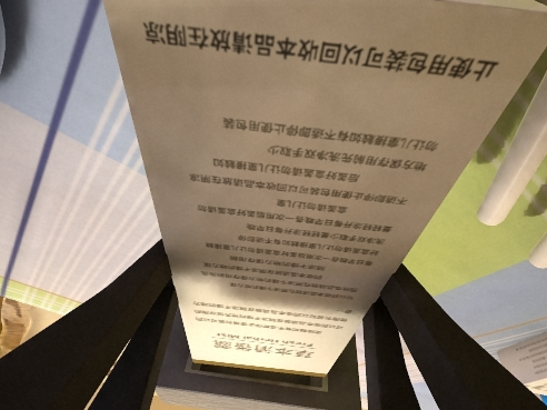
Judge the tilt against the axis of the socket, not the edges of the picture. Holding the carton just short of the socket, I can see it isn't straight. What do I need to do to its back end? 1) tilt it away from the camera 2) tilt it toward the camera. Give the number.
2
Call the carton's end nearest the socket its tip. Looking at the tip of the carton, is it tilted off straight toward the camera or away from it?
Toward
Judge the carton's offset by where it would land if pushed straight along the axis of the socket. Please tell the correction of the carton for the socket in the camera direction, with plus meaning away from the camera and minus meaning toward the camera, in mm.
-1.8 mm
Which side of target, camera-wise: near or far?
Far.
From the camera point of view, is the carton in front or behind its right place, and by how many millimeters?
Behind, 1.8 mm
